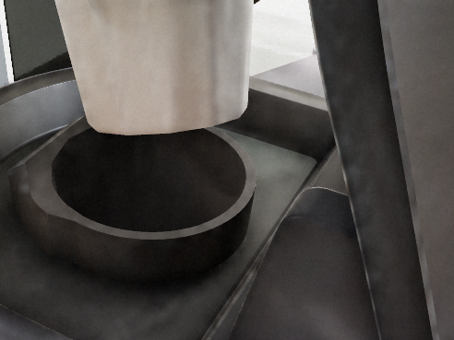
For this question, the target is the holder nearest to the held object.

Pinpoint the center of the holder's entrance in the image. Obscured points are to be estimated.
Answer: x=149, y=169
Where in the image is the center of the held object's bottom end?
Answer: x=167, y=118
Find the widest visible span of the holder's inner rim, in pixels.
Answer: 193 px
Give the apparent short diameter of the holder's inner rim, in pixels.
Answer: 110 px
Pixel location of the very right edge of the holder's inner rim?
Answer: x=245, y=173
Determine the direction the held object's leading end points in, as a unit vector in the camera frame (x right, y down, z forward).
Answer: [0.09, 0.91, 0.39]
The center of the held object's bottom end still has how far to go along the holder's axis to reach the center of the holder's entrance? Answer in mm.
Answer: 9.2 mm
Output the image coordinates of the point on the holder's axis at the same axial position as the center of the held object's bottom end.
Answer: x=150, y=135
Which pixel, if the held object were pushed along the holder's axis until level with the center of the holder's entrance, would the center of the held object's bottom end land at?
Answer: x=166, y=151
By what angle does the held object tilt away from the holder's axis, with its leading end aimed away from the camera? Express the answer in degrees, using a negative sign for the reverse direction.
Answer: -20
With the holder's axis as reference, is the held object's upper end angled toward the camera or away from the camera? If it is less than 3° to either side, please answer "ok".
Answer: Away
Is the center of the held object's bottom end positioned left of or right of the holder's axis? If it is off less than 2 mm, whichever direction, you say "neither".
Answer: Right
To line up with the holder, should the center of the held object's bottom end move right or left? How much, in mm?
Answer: Left, 3.9 mm
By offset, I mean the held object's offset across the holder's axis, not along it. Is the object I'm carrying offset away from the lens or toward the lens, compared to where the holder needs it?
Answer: It's offset away from the lens.
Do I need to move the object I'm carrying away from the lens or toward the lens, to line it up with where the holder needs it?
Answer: I need to move it toward the lens.
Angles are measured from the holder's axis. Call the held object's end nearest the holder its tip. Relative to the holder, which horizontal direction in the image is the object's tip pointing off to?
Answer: Right
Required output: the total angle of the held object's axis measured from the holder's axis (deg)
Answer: 21°
